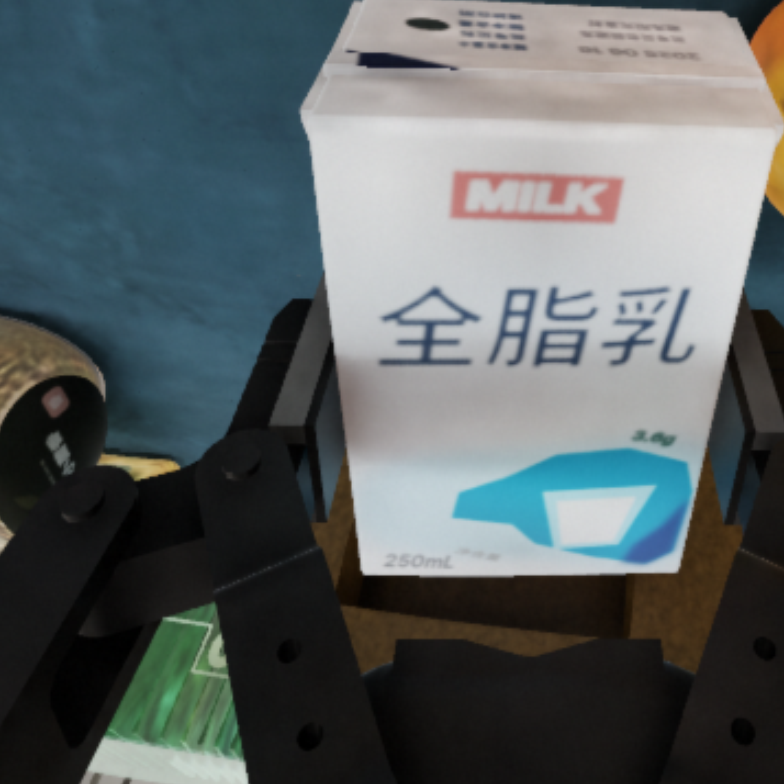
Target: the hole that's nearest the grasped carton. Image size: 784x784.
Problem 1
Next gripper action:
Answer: Swing the grasped carton's tail end 10.7° towards the camera, pivoting on its leading end. Twist it 7.4° clockwise, as seen from its tail end. Move the grasped carton 6.3 mm left and 5.3 mm away from the camera. Then slide it straight in.
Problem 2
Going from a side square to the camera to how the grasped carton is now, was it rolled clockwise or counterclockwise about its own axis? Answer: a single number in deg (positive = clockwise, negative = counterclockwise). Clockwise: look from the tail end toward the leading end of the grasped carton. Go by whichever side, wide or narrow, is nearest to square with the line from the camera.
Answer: -1.5
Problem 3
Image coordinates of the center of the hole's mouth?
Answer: [497, 520]
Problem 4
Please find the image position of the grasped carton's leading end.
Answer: [524, 485]
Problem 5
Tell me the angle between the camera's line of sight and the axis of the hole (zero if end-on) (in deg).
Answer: 21.5
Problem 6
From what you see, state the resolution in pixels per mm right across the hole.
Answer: 4.1
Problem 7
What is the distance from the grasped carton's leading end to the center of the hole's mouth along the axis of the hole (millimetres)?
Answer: 31.5
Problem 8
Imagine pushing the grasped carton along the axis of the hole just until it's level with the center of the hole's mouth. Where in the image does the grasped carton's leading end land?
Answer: [522, 542]
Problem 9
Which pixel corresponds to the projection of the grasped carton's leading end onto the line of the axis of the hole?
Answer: [495, 463]
